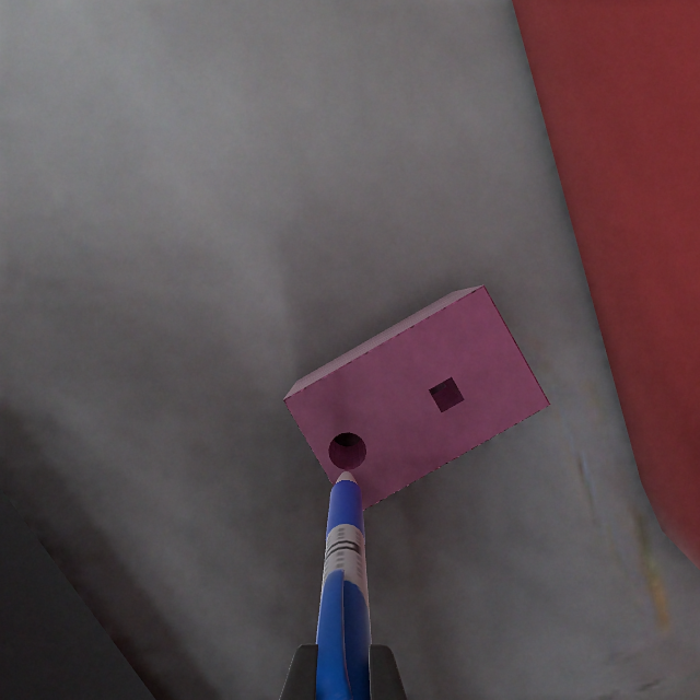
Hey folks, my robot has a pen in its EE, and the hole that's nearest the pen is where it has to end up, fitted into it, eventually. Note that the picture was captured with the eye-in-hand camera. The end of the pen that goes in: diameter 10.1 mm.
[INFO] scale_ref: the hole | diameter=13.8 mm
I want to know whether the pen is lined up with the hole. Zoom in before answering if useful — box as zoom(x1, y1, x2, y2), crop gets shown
zoom(270, 380, 430, 540)
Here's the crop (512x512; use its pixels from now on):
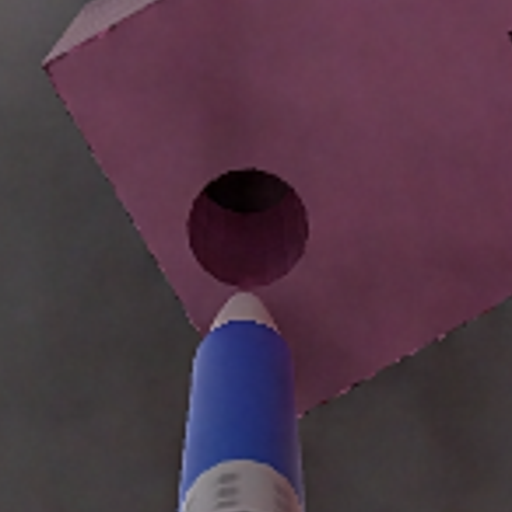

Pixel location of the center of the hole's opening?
(247, 228)

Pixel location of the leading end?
(244, 310)

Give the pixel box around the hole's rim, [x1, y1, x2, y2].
[186, 168, 309, 288]

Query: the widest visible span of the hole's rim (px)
123

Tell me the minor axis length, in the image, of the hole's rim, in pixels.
118

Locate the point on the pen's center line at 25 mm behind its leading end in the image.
(243, 379)

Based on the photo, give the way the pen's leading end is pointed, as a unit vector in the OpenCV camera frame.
[0.00, -0.06, 1.00]

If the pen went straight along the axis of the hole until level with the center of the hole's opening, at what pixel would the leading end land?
(244, 303)

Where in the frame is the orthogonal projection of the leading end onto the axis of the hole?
(248, 234)

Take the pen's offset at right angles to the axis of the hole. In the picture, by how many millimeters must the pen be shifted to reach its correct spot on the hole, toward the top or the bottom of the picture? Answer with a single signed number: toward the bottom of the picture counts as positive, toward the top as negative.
-8.7 mm

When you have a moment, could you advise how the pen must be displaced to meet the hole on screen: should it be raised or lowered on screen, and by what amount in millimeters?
Raised, 8.7 mm
